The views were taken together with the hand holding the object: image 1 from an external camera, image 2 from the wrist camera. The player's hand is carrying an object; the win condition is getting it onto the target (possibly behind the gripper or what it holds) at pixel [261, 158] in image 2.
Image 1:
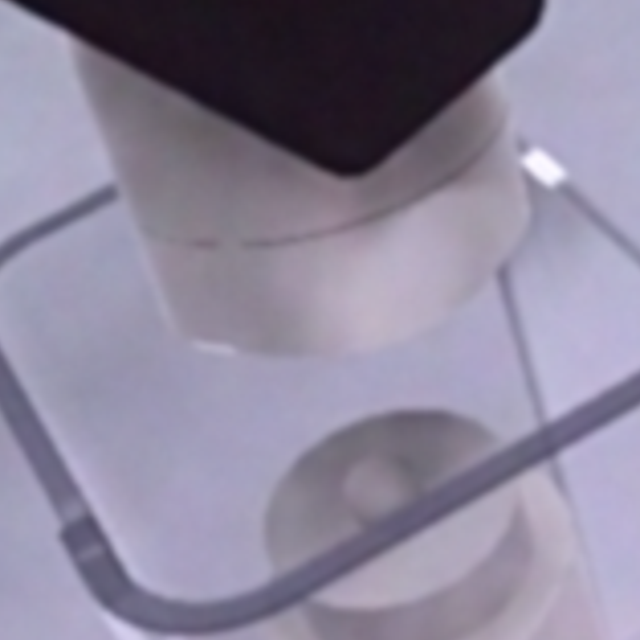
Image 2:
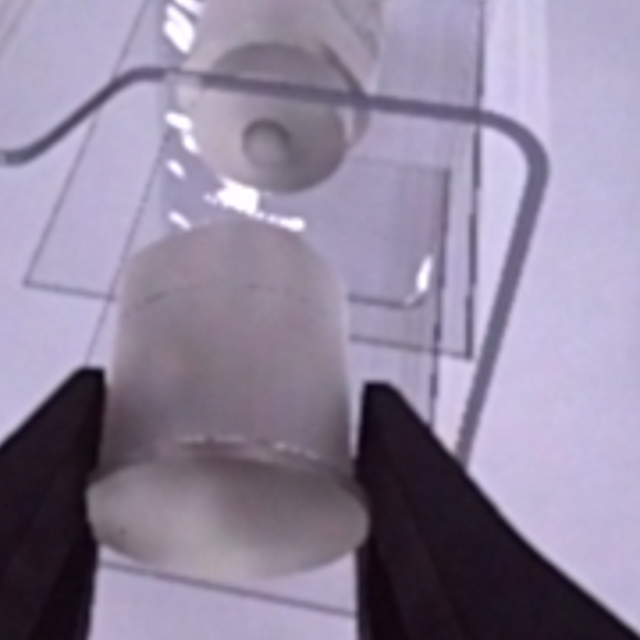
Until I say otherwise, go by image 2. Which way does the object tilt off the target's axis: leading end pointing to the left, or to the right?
Left
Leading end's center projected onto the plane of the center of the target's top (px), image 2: [260, 177]
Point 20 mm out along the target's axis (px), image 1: [291, 251]
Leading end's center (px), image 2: [233, 289]
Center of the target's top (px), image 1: [375, 468]
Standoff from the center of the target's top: 18 mm
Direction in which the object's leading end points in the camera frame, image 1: [0.22, 0.76, 0.61]
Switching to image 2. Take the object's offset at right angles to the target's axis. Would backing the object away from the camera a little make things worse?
Yes
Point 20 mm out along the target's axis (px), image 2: [228, 286]
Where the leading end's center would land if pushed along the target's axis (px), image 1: [413, 445]
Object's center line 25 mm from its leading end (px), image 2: [224, 511]
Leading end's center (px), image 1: [345, 256]
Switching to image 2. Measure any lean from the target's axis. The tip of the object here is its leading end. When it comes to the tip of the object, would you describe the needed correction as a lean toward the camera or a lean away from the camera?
Away
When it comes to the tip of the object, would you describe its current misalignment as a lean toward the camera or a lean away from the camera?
Toward
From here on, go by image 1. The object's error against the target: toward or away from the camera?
Away
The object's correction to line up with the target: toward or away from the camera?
Toward
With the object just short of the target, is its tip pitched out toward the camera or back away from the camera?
Out toward the camera
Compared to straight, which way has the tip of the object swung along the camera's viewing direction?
Toward the camera
